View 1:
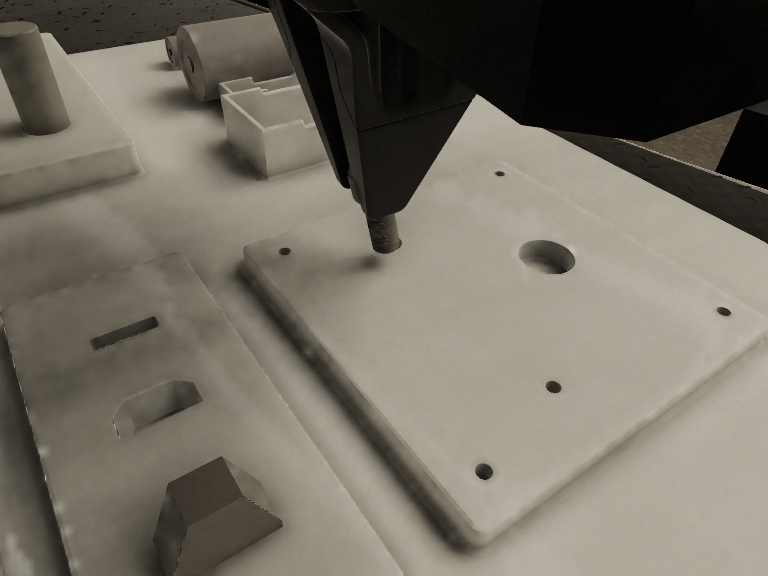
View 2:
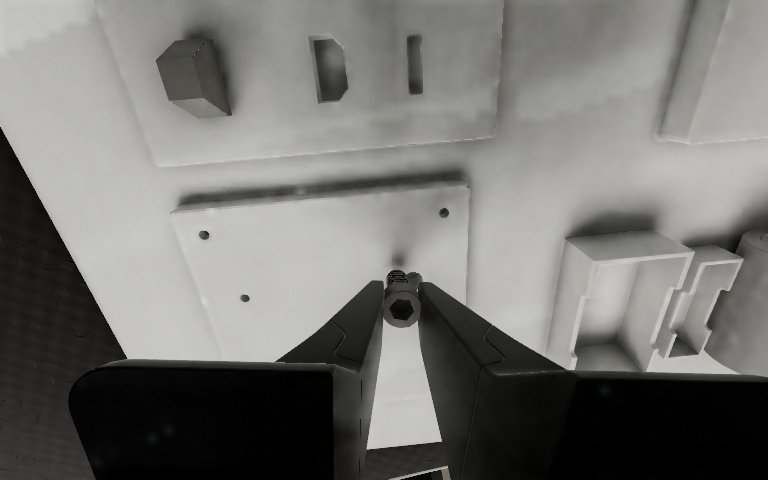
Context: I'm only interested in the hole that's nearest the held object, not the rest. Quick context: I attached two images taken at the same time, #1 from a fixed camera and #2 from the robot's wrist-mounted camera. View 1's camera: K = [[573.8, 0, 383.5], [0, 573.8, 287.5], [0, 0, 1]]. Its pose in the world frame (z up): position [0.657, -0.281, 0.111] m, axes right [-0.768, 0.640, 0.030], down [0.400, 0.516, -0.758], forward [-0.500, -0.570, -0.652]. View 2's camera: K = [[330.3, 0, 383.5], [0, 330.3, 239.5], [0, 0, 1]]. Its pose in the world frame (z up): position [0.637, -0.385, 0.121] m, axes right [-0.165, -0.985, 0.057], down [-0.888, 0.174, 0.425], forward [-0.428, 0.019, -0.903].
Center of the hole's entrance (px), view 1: [387, 242]
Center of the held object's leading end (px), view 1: [386, 245]
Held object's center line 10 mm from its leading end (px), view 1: [381, 220]
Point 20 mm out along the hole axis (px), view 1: [389, 187]
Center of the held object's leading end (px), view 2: [396, 279]
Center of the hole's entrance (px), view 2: [412, 281]
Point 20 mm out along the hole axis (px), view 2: [420, 311]
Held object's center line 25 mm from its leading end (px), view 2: [401, 305]
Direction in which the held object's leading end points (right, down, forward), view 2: [-0.02, -0.22, 0.98]
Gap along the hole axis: 5.5 mm
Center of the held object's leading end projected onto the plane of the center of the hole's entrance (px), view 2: [395, 271]
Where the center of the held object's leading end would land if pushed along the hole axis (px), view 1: [385, 259]
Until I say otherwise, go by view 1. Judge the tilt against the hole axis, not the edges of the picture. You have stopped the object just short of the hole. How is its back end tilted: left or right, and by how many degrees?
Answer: Left, 10°
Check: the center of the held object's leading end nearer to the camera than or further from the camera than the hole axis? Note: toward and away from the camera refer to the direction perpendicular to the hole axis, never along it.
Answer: Nearer
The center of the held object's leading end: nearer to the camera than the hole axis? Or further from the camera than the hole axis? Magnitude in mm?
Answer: Nearer, 8.8 mm
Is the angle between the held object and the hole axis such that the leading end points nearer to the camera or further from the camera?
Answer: Further
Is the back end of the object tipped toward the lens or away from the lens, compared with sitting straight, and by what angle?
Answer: Toward the lens, 8°
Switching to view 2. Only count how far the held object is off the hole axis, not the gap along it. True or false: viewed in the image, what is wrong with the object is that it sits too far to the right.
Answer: False
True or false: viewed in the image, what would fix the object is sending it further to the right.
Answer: True
